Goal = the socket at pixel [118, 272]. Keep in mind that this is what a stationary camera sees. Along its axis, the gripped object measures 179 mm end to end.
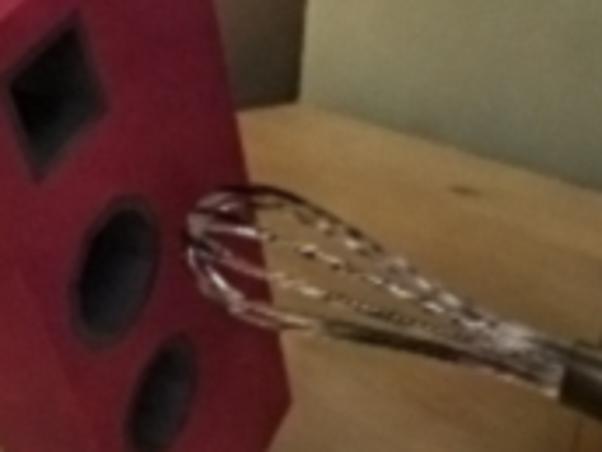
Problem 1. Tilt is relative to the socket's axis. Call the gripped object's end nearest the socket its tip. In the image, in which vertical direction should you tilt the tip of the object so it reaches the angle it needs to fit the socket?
Down

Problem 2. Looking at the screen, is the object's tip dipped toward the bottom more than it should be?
No

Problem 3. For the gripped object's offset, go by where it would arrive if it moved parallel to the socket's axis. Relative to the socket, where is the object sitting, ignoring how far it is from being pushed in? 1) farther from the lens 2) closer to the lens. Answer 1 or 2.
2

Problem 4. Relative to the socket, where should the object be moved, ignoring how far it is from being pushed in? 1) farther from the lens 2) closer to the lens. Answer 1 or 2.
1

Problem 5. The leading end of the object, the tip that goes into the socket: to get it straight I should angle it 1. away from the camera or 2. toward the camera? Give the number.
2

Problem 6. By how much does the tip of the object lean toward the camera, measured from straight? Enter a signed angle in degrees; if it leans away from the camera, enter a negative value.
-2°

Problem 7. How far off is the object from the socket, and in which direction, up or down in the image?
10.4 mm up

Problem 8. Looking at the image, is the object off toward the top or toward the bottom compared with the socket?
It's off toward the top of the image.

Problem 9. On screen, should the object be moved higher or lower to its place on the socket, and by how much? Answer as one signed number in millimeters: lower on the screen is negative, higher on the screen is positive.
-10.4 mm
